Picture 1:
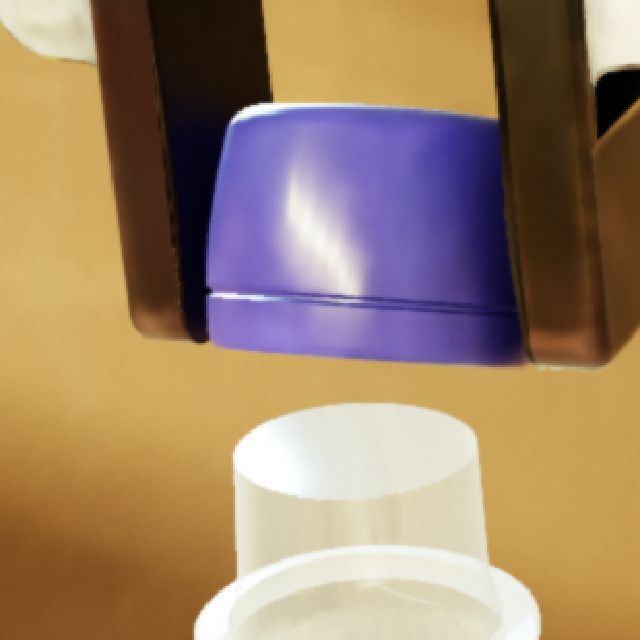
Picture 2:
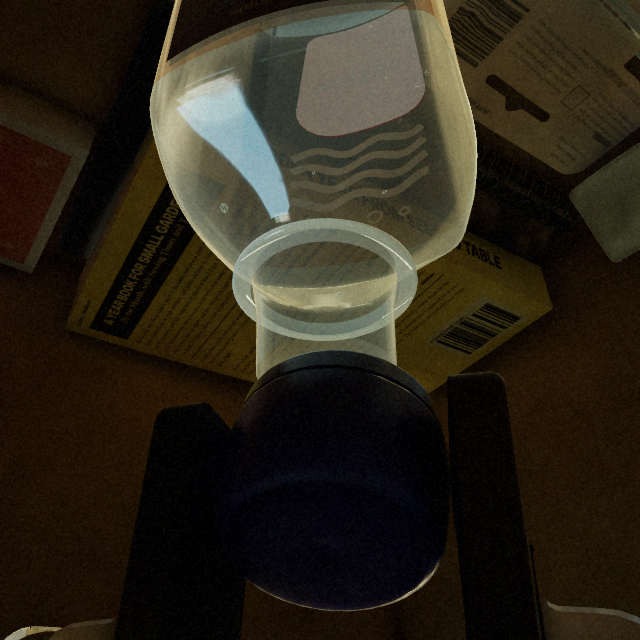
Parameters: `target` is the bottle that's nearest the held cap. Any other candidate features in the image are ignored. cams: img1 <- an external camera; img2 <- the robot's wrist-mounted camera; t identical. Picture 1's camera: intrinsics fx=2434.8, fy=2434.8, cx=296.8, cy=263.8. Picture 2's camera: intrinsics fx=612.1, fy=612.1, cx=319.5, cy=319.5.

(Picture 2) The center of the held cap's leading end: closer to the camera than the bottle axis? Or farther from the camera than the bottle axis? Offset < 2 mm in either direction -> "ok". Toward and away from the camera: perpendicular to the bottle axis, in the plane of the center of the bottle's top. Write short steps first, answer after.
Picture 2: leading end at [340, 425], bottle at [326, 375]
Picture 1: leading end at [370, 356], bottle at [355, 447]
Let g be the gap along the axis, d the offset away from picture 2's camera, and s the offset to the right in picture 2
s ≈ 2.0 mm
In picture 2 it looks 7.7 mm out along the axis: 0.86 g + 0.52 d - 0.01 s = 7.7
In picture 1 it looks 8.2 mm out along the axis: 0.92 g - 0.31 d - 0.25 s = 8.2
Solving: g = 9.3 mm, d = -0.5 mm
So: ok
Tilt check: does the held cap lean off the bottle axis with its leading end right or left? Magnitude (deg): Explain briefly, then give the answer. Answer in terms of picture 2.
Leading end at [340, 425]
20 mm back along its center line: [328, 536]
If it were straight, that would be at [344, 562]
The difference has a component of 15.9 px left
At about 7.72 px/mm, that's 15.9 / 7.72 = 2.1 mm
Its rear end leans asin(2.1 / 20) = 6° that way, so its leading end points right
So: 6° right
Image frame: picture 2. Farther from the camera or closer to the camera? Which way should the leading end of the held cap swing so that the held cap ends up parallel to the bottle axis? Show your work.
If it were straight, the held cap would be seen about 64° from end-on
It's seen about 44° from end-on
Its rear end leans 64 - 44 = 20° closer to the camera, so its leading end points farther from the camera
So: Closer
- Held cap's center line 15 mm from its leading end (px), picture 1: [381, 194]
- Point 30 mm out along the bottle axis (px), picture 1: [335, 139]
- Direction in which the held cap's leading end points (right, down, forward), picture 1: [-0.07, 1.00, -0.01]
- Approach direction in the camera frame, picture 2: [-0.01, -0.81, 0.59]
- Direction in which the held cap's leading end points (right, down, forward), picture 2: [0.10, -0.55, 0.83]
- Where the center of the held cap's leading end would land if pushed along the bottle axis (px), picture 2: [338, 373]
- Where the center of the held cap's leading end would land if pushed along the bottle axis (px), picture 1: [376, 449]
